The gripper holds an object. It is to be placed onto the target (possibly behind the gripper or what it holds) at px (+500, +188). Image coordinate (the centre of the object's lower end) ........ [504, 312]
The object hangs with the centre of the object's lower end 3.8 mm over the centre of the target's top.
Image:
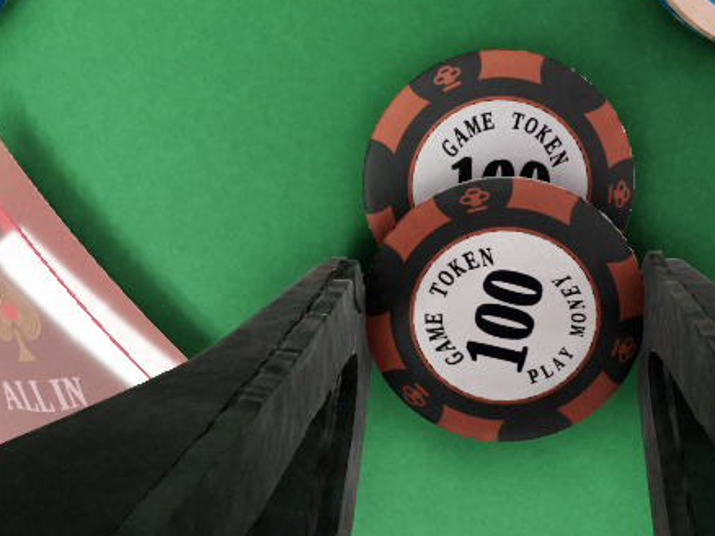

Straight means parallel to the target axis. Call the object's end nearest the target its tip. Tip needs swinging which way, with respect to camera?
Toward the camera.

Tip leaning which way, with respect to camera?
Away from the camera.

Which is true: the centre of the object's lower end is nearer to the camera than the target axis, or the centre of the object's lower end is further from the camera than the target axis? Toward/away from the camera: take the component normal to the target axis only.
further

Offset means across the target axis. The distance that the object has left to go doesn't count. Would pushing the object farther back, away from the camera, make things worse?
Yes
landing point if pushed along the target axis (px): [502, 302]
